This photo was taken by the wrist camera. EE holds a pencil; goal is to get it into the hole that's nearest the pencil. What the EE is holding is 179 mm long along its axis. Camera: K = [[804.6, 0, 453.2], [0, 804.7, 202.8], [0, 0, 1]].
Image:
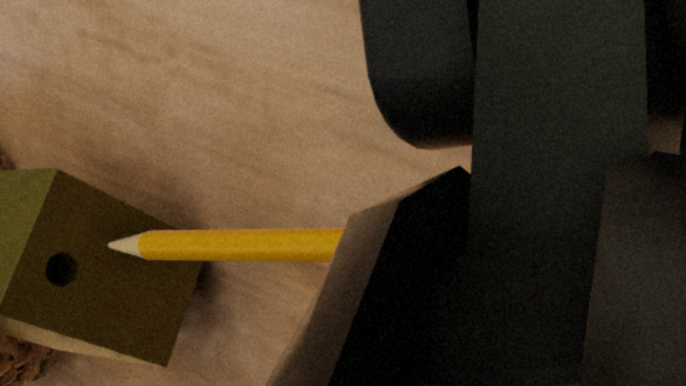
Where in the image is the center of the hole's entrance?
[61, 269]
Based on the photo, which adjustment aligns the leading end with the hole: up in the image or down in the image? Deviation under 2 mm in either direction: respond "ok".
Down
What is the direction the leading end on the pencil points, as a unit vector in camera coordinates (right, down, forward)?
[-0.87, 0.03, 0.49]
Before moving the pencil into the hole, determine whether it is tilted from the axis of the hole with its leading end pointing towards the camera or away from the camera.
Towards
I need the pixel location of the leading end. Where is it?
[103, 245]
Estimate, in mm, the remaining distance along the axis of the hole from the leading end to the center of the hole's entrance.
9 mm
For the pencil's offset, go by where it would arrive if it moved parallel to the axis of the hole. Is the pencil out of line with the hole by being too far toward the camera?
No
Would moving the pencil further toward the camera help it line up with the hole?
Yes
